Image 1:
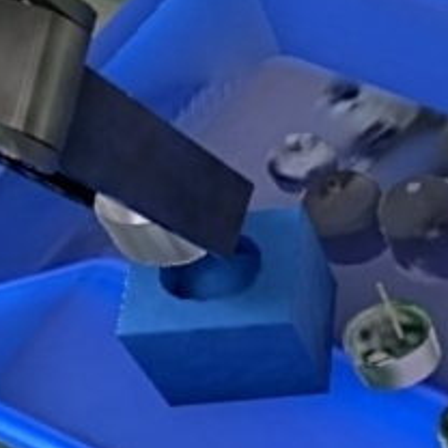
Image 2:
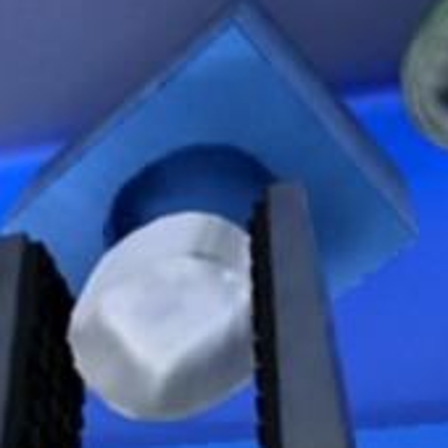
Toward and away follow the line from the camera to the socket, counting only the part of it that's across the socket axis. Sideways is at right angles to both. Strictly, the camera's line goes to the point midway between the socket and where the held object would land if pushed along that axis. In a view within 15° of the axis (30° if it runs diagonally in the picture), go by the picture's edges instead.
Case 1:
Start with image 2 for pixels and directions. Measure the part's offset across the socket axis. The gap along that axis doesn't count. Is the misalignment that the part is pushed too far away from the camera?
Yes
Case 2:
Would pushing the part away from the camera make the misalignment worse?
Yes
